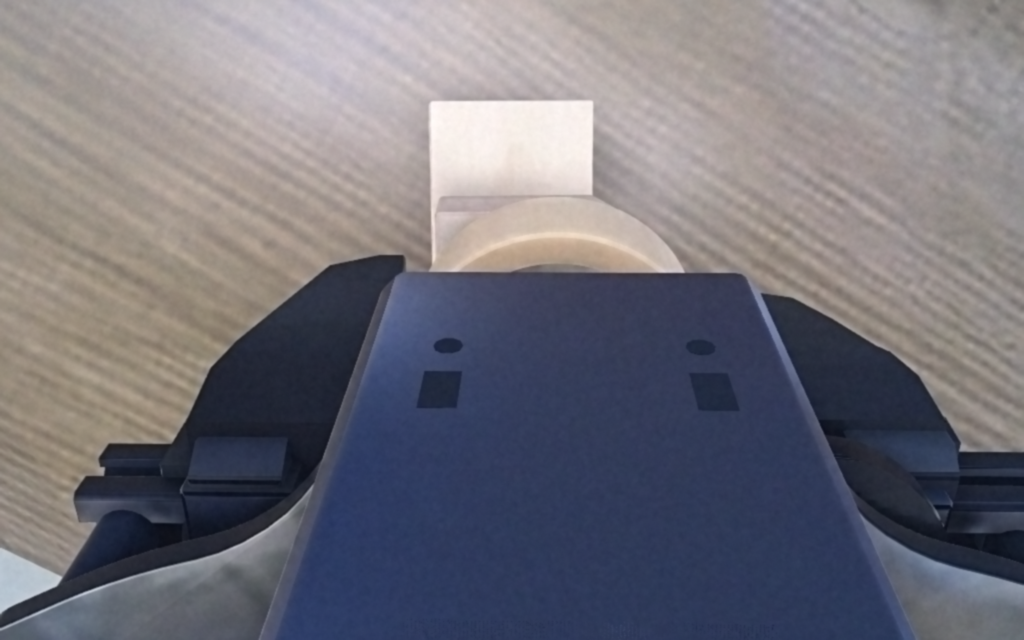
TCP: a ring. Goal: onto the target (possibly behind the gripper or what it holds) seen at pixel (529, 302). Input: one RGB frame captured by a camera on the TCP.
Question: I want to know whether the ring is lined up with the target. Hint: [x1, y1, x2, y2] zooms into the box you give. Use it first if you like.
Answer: [270, 90, 760, 580]
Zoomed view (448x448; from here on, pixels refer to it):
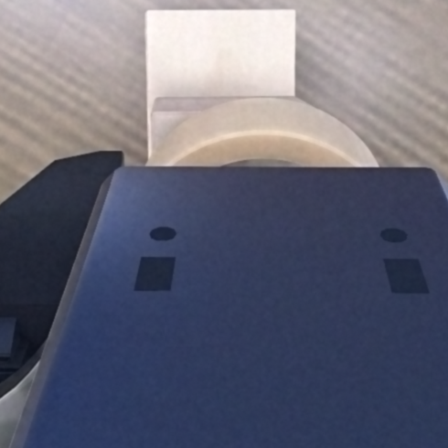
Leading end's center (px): x=260, y=218
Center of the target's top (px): x=236, y=194
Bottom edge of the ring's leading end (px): x=259, y=327
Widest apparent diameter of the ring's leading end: 255 px
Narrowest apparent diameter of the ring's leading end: 228 px
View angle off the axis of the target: 11°

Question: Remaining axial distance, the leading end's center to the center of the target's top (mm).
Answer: Unclear when looking along the axis: roughly 0 to 14 mm. A look from the side would help.
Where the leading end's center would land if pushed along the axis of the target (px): x=256, y=209
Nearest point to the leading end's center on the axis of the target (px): x=239, y=202

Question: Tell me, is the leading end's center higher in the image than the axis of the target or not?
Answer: No

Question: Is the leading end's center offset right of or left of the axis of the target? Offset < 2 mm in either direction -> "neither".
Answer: Right

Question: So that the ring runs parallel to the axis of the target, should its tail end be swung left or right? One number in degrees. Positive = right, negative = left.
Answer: 5

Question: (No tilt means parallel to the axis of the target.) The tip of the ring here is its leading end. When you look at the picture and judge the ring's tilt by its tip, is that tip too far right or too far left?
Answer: The tip is too far right.

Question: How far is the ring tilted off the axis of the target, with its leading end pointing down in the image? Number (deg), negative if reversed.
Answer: -14
